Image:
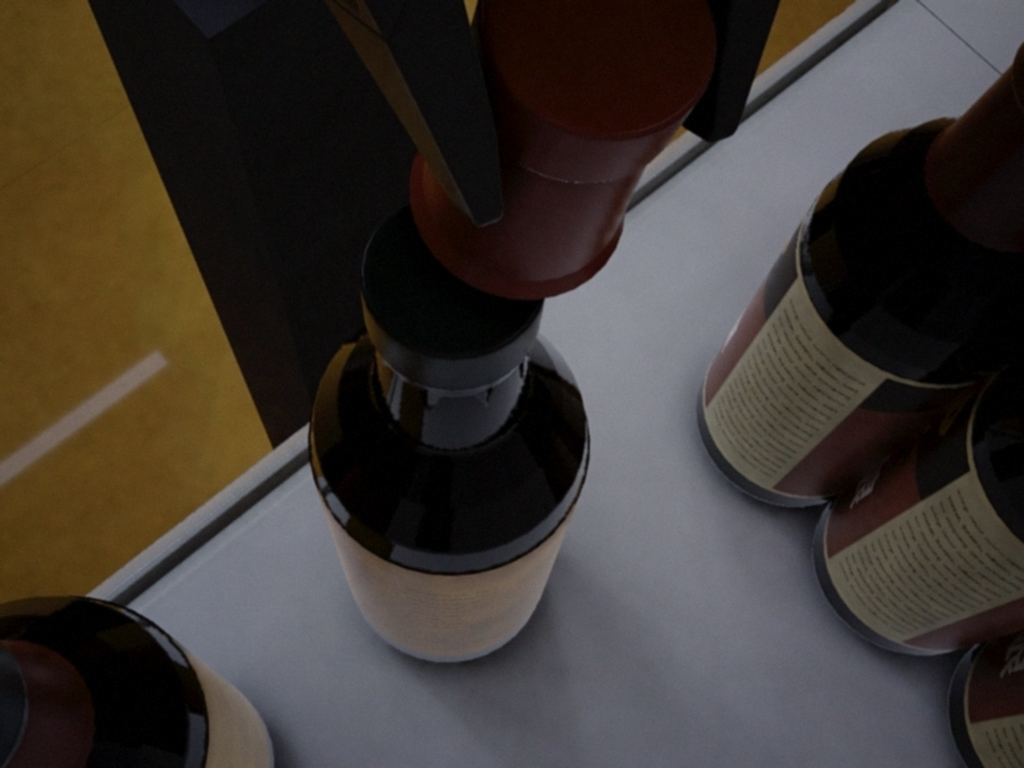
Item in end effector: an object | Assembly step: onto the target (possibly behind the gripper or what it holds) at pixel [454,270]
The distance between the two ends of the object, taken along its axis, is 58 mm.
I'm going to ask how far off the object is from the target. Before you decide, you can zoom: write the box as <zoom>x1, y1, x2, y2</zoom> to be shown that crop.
<zoom>290, 0, 870, 580</zoom>
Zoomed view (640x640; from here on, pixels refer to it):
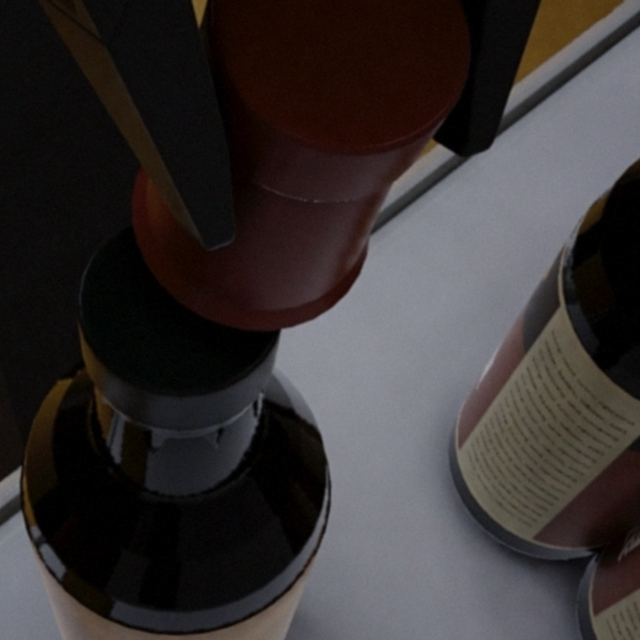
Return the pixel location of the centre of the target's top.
(181, 298)
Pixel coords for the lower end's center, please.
(252, 216)
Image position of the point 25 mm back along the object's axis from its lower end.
(286, 150)
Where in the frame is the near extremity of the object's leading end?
(241, 331)
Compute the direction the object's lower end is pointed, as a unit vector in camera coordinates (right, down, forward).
[-0.19, 0.24, 0.95]
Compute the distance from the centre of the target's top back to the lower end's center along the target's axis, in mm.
7.1
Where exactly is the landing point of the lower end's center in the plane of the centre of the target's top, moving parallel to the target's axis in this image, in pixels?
(250, 237)
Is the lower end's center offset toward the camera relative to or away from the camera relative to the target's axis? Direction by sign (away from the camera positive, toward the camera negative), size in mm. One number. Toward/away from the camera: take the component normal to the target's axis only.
12.2
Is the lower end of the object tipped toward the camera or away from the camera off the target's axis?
away
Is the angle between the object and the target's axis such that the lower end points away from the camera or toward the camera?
away
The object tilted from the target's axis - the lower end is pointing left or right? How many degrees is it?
8° left
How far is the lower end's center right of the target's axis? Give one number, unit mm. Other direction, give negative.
10.4
